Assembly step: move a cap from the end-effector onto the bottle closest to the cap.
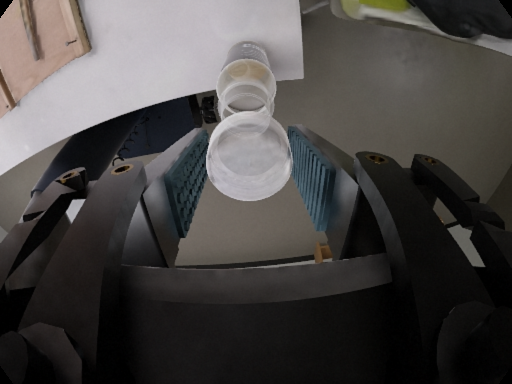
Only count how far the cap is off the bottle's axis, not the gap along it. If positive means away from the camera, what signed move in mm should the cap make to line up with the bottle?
+1.6 mm
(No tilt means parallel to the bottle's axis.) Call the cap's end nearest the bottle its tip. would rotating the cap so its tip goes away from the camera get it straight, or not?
no
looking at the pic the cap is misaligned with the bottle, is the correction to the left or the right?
to the left
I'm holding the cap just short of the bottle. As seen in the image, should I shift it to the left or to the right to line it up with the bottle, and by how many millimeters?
To the left, 1.7 mm
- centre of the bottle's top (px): (245, 117)
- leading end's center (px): (249, 149)
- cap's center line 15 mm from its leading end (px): (249, 162)
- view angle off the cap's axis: 25 deg
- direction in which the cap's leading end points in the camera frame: [-0.03, -0.59, 0.80]
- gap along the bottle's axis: 37.9 mm
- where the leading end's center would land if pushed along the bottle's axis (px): (248, 115)
